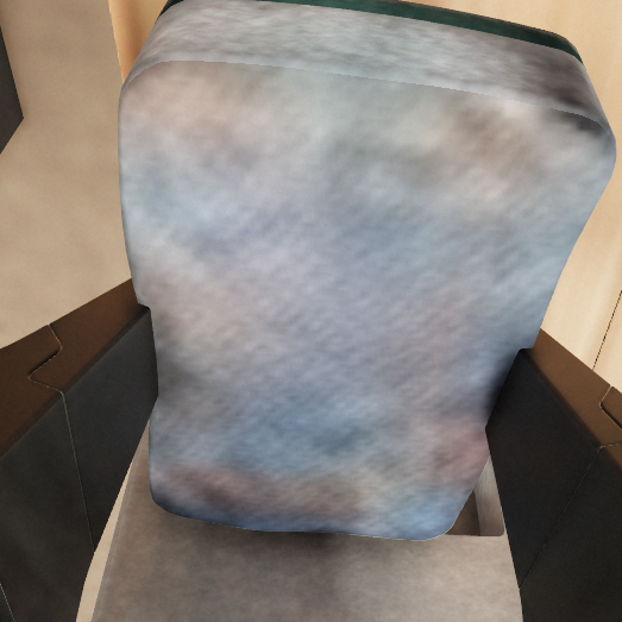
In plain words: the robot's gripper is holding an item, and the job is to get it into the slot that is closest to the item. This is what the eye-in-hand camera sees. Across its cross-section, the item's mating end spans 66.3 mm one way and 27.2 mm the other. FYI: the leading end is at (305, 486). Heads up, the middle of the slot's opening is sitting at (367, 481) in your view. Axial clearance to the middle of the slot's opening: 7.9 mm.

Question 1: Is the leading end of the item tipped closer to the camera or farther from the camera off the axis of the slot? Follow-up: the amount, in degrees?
1° farther
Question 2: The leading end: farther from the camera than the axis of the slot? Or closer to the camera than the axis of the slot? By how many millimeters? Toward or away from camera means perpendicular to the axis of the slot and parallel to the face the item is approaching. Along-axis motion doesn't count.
10.1 mm closer
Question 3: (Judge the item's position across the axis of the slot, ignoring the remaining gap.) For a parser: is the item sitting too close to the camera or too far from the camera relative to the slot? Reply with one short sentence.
It is too close to the camera.
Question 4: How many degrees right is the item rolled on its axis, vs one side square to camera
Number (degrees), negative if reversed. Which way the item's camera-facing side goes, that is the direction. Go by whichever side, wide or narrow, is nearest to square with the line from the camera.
+4
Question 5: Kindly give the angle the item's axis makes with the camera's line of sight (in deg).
33
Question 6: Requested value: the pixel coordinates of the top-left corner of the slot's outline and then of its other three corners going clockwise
(239, 428), (490, 445), (506, 539), (226, 522)
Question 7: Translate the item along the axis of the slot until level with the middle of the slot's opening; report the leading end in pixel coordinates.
(303, 505)
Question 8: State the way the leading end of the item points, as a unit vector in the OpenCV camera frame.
[-0.14, 0.70, 0.70]
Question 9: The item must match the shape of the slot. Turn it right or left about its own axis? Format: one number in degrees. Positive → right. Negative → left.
+1
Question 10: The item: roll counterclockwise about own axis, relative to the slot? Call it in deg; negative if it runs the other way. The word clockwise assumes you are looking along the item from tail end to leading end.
-1
